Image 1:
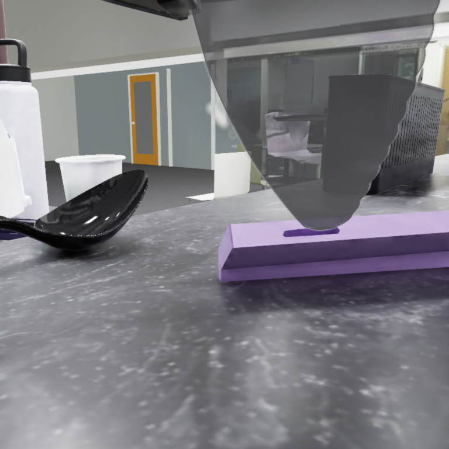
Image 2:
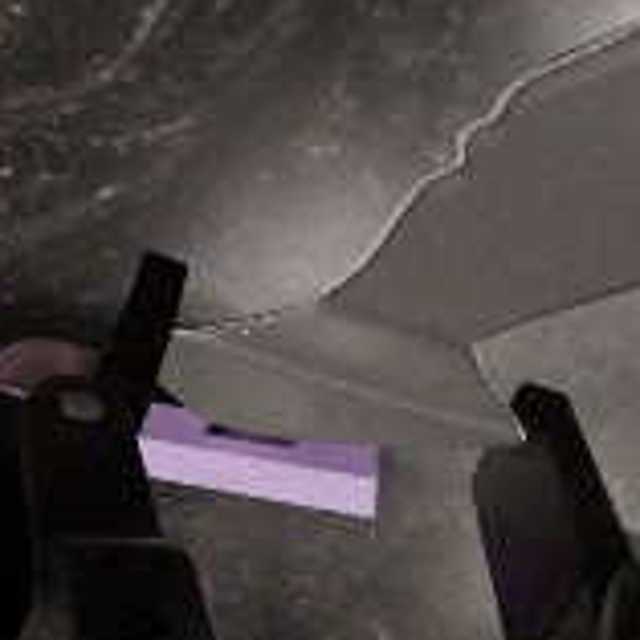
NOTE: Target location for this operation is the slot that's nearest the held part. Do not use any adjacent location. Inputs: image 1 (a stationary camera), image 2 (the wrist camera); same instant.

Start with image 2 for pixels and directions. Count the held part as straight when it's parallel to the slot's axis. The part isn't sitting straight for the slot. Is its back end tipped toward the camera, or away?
Toward
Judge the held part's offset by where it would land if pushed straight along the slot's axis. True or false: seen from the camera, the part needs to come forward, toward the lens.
True
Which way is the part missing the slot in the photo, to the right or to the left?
It's missing it to the left.
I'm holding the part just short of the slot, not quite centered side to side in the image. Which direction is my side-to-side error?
Leftward.
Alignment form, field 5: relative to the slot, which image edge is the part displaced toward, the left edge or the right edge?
Left edge
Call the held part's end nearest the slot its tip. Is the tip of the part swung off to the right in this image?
No.
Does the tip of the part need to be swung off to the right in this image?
Yes.
